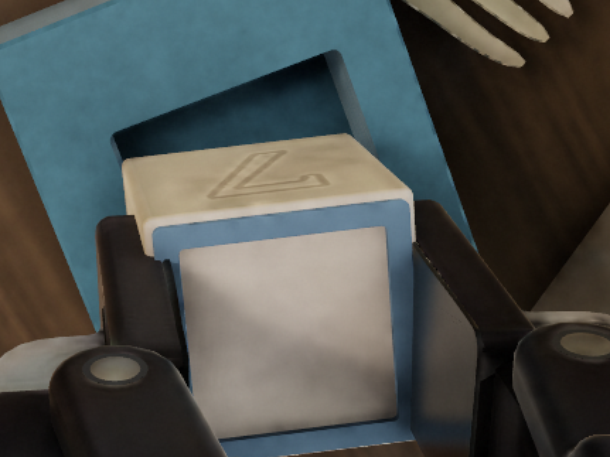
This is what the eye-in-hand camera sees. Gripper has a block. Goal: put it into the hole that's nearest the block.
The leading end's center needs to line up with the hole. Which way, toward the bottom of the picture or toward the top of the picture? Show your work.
Leading end at [245, 255], hole at [264, 203]
Gap along the axis ≈ 10.8 mm
Pushed straight in, it lands at [236, 236]
Its miss has a component of 32.7 px toward the bottom of the picture
Scale that way ≈ 7.04 px/mm
Offset = 32.7 / 7.04 = 4.6 mm
=> up

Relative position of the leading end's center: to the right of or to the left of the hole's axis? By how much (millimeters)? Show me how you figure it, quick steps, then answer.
Leading end at [245, 255], hole at [264, 203]
Gap along the axis ≈ 10.8 mm
Pushed straight in, it lands at [236, 236]
Its miss has a component of 27.6 px to the left
Scale that way ≈ 7.22 px/mm
Offset = 27.6 / 7.22 = 3.8 mm
=> left, 3.8 mm

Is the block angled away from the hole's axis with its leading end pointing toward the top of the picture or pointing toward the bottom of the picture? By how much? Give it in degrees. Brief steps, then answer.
Leading end at [245, 255]
30 mm back along its center line: [293, 335]
If it were straight, that would be at [277, 322]
The difference has a component of 12.7 px toward the bottom of the picture
At about 8.7 px/mm, that's 12.7 / 8.7 = 1.5 mm
Its back end leans asin(1.5 / 30) = 3° that way, so its leading end points toward the top of the picture
=> up, 3°

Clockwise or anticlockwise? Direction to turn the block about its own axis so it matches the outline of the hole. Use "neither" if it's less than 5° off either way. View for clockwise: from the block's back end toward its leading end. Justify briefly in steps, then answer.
Across its leading end, its midline runs from [132, 269] to [358, 241]
Matched to the hole, that would run from [139, 297] to [352, 213]
So it's rolled about 15° clockwise
=> anticlockwise

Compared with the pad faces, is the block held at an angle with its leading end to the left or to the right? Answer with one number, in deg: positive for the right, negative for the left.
-1

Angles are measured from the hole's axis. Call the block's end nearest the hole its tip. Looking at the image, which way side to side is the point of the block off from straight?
Left

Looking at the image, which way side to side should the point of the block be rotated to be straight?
Right

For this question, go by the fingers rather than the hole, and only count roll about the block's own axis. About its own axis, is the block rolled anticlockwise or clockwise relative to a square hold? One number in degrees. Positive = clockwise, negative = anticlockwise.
-4

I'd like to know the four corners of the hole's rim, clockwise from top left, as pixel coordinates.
[107, 135], [338, 45], [419, 270], [194, 355]

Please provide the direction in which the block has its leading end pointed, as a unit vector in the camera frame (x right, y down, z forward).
[-0.06, -0.24, 0.97]
